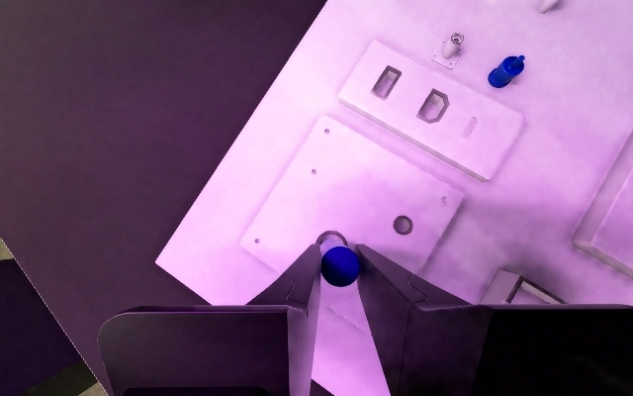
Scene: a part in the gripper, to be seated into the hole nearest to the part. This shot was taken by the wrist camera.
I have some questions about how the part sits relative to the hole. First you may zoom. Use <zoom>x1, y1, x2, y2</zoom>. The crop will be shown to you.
<zoom>280, 180, 380, 280</zoom>
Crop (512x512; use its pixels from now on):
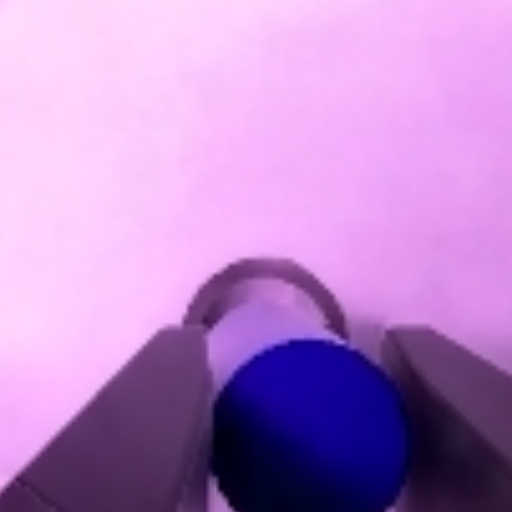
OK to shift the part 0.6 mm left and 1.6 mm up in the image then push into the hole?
No. Swing the part's tail end 5 deg left, pivoting on its leading end. Then make that move, and push it straight in.
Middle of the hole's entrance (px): [263, 344]
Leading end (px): [266, 369]
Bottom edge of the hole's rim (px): [264, 412]
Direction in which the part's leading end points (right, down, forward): [-0.01, 0.11, 0.99]
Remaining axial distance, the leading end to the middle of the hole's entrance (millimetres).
Unclear when looking along the axis: about 0 to 16 mm. A look from the side would settle it.
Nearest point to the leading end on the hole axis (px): [262, 355]
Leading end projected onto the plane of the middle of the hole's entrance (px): [268, 356]
